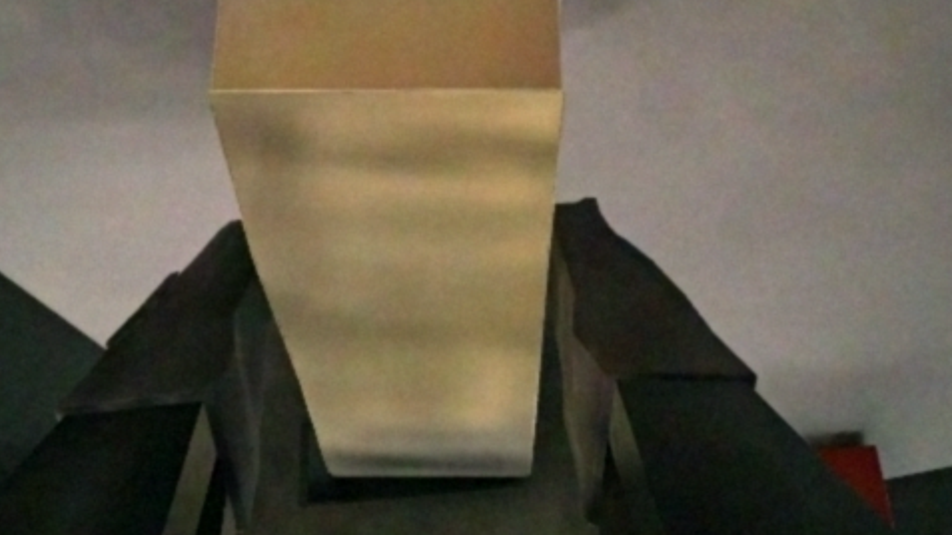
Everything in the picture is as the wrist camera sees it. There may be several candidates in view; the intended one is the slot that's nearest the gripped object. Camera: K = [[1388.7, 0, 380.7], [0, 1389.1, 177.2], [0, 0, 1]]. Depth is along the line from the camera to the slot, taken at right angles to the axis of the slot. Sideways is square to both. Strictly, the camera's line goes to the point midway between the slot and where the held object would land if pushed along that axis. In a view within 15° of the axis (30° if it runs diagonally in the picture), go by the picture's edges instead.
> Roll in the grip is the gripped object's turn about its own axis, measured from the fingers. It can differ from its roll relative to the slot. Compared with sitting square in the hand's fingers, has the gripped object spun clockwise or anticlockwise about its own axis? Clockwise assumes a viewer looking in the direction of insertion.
Clockwise

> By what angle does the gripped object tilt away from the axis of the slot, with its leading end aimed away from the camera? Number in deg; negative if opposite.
7

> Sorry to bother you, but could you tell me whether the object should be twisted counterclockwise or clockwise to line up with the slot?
Counterclockwise

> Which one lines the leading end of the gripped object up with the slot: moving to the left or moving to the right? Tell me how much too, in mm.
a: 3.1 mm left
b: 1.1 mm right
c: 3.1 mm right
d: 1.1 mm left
a

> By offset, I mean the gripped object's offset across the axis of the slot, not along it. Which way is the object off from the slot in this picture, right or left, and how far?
Right, 3.1 mm

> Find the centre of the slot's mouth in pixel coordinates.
[408, 452]

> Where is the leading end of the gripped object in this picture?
[430, 439]

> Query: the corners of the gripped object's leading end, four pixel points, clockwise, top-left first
[333, 401], [529, 401], [531, 478], [329, 477]

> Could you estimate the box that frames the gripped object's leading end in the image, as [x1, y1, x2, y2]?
[329, 401, 531, 478]

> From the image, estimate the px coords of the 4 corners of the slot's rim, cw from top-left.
[309, 423], [509, 401], [514, 483], [306, 503]

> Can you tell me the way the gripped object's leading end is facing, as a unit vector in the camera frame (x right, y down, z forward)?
[0.07, 0.54, 0.84]

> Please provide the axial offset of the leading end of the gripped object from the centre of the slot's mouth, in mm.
2.8

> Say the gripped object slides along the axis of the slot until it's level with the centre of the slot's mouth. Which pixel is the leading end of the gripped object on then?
[434, 449]
